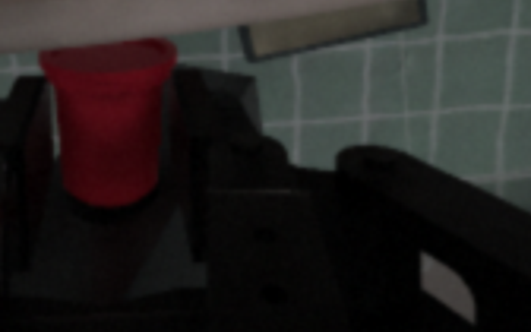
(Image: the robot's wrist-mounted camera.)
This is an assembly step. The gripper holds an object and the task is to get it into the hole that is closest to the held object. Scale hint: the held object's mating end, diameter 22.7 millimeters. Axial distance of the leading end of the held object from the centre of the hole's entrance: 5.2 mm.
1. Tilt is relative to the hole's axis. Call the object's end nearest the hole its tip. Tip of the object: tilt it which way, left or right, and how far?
11° to the right

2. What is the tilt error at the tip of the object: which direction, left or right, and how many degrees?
Left, 11°

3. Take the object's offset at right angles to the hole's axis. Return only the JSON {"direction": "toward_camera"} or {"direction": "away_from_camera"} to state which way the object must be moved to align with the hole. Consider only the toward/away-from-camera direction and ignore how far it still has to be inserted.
{"direction": "away_from_camera"}

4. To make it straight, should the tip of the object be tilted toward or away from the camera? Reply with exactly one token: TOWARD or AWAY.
AWAY

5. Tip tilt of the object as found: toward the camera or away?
As found, the tip is tilted 13° toward the camera.
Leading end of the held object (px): (110,185)
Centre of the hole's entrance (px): (113,181)
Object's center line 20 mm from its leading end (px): (108,96)
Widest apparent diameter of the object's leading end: 90 px
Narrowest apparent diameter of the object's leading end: 47 px
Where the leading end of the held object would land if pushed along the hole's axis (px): (114,204)
